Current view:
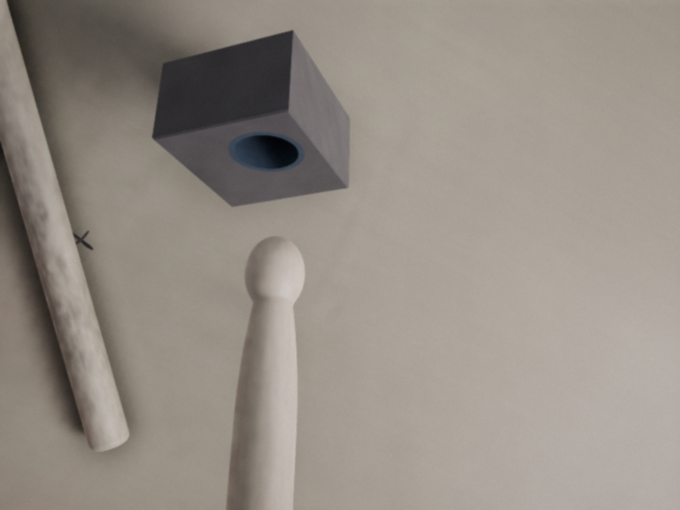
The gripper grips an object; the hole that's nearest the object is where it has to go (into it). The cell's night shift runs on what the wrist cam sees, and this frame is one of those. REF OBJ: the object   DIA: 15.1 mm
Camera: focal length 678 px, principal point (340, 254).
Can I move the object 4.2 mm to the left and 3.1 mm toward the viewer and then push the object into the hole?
Yes. It's already straight, so go ahead.
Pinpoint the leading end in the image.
(277, 237)
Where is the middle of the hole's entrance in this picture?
(266, 152)
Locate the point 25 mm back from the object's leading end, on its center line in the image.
(270, 332)
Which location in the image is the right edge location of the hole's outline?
(298, 155)
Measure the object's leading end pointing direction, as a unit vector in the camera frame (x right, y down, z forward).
[0.03, -0.93, 0.37]
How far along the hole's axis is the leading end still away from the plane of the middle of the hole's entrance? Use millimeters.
23.0 mm
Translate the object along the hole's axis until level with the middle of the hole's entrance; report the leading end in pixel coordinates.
(281, 159)
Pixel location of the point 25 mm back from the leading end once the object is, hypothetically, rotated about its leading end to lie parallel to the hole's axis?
(271, 332)
